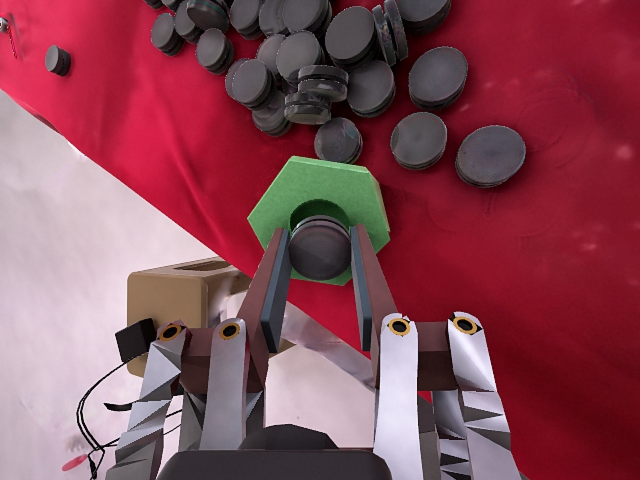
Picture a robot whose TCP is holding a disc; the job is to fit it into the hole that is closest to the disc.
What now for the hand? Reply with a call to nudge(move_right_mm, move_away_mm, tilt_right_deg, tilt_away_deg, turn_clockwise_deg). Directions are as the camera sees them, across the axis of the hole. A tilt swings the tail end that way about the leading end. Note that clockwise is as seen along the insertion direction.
nudge(-1.7, -4.9, -1, -2, 0)
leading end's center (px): (320, 242)
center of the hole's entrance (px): (319, 229)
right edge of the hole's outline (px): (350, 232)
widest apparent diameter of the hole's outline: 63 px
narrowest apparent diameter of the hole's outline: 57 px
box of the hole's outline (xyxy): [287, 199, 350, 257]
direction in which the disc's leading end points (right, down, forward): [0.03, -0.45, 0.89]
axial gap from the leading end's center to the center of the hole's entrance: 6.8 mm
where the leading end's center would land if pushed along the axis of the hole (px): (321, 237)
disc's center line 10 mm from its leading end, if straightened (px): (319, 251)
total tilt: 2.1°
